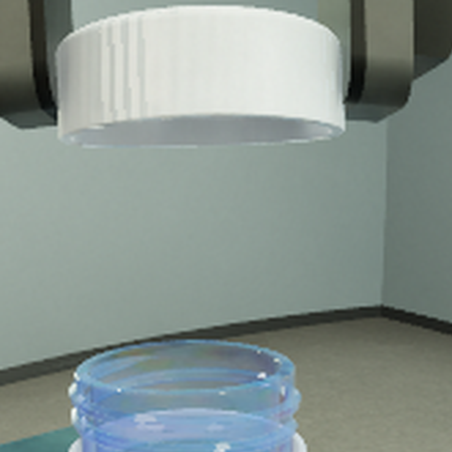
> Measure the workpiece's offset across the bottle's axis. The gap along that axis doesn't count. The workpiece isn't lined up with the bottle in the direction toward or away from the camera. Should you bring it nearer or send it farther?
Farther

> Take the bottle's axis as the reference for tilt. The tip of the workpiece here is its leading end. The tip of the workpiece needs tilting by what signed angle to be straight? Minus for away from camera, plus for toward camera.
-4°

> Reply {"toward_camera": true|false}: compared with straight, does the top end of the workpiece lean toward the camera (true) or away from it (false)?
{"toward_camera": false}

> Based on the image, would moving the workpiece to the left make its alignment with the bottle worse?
No
